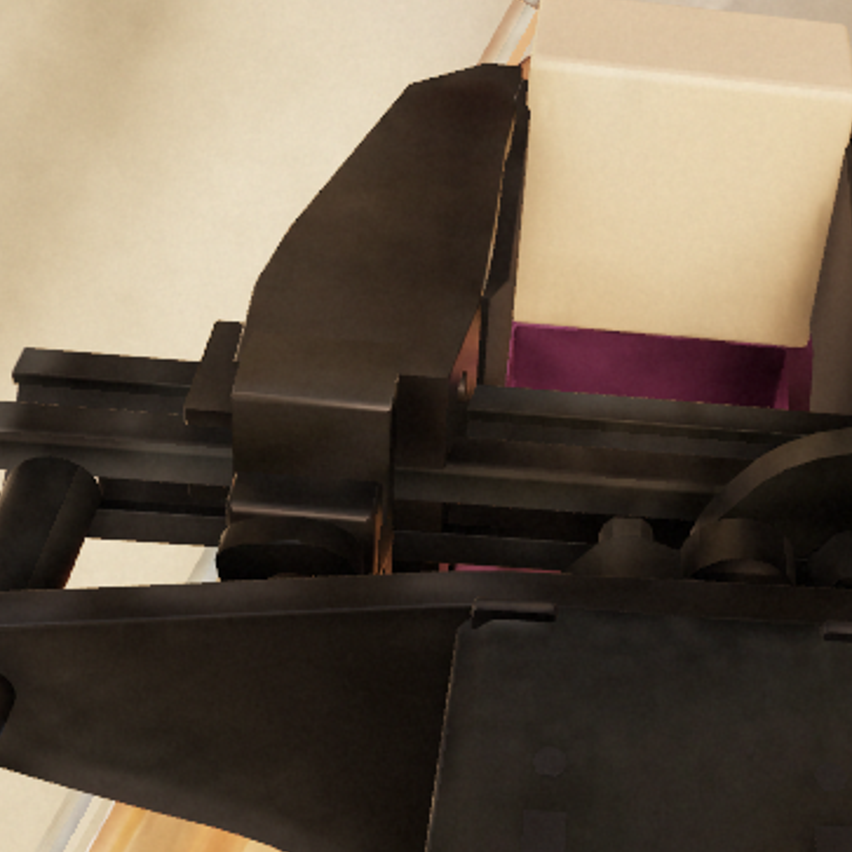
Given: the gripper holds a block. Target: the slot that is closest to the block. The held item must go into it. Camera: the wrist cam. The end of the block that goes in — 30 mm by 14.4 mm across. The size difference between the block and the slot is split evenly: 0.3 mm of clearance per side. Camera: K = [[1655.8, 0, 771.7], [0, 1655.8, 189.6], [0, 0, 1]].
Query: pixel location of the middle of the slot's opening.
(649, 387)

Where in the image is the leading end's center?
(661, 295)

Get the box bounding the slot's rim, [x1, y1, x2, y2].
[500, 325, 789, 452]

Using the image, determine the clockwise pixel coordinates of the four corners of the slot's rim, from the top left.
(514, 325), (786, 348), (789, 452), (500, 429)

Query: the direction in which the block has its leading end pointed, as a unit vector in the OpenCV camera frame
[-0.15, 0.82, 0.55]

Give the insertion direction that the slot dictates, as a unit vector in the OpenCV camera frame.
[-0.14, 0.74, 0.65]

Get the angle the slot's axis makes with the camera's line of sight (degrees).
41.7

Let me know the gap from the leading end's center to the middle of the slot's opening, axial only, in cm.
1.39

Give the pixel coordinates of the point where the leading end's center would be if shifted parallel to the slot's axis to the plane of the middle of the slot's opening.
(648, 384)

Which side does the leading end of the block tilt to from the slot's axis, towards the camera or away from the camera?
towards

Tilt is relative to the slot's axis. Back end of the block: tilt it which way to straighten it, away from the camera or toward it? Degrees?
Toward the camera, 7.3°

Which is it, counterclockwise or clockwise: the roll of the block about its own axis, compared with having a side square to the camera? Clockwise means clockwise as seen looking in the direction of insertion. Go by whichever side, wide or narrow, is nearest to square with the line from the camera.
counterclockwise

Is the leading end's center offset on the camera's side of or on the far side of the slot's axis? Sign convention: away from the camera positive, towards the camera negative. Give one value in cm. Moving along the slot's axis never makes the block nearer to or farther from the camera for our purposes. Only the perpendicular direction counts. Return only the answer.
0.03
